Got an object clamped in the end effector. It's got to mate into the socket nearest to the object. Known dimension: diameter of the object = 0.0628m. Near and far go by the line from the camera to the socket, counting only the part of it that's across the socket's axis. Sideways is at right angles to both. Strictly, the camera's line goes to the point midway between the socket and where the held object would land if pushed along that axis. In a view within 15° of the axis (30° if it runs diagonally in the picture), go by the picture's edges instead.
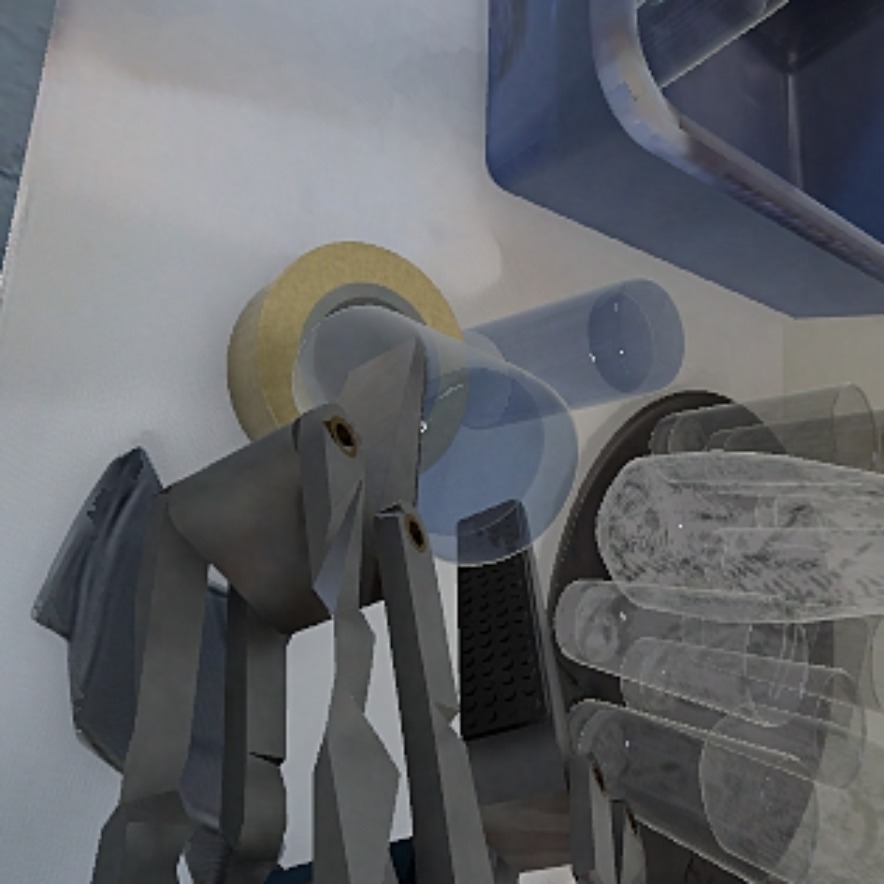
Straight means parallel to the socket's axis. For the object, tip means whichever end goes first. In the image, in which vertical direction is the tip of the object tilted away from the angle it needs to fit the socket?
Up
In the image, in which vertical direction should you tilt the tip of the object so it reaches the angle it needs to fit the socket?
Down
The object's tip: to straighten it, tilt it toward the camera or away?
Toward, by 21°.
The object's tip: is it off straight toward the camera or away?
Away, by 21°.
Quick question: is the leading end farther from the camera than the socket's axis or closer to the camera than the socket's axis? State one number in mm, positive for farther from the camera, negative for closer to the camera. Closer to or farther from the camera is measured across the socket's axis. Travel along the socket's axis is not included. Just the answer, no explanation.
-19.8
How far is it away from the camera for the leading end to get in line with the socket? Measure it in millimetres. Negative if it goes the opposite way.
19.8
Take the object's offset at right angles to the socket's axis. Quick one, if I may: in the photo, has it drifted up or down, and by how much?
Down, 5.0 mm
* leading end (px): [363, 379]
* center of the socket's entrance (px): [374, 363]
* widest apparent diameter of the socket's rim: 136 px
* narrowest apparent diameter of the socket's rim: 112 px
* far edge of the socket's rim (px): [424, 346]
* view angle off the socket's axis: 34°
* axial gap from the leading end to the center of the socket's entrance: 17.7 mm
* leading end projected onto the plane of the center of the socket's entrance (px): [344, 385]
